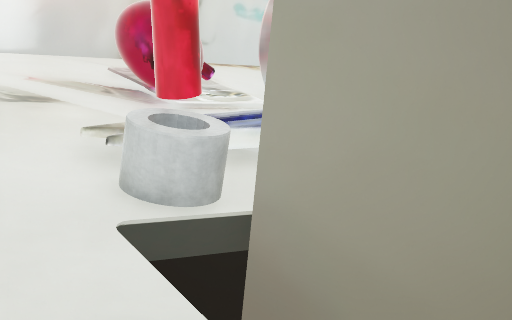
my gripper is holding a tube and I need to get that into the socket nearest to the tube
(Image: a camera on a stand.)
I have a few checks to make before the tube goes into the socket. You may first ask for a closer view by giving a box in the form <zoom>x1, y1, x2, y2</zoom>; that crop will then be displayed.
<zoom>70, 0, 260, 190</zoom>
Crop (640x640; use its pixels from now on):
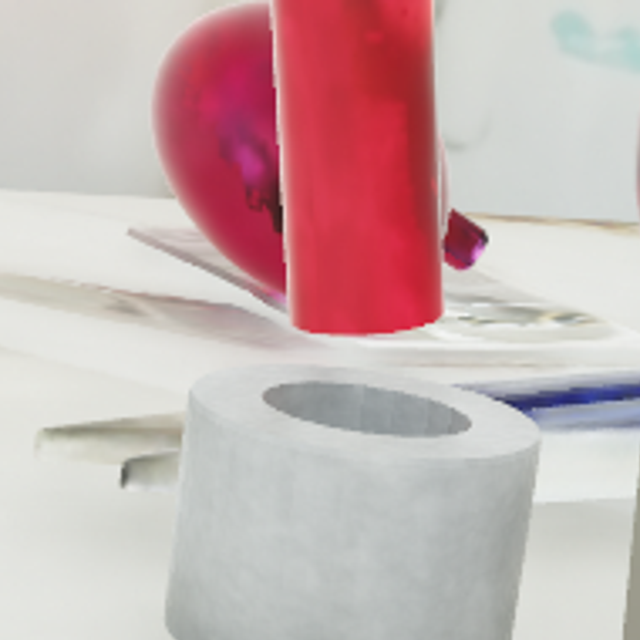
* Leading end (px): (366, 323)
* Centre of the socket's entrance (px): (367, 408)
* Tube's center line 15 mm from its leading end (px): (366, 151)
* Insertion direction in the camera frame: [-0.16, 0.95, 0.27]
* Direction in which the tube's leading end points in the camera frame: [-0.04, 0.94, 0.34]
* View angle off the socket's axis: 76 deg
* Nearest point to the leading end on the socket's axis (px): (377, 331)
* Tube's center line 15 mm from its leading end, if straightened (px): (388, 152)
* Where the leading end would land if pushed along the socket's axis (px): (356, 399)

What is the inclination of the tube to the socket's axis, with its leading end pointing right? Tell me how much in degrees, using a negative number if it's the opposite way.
+7

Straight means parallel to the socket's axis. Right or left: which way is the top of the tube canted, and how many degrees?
Left, 7 degrees

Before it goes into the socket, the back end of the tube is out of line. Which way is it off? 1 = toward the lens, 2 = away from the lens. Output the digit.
1

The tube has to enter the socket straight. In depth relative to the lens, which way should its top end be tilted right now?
Away from the lens
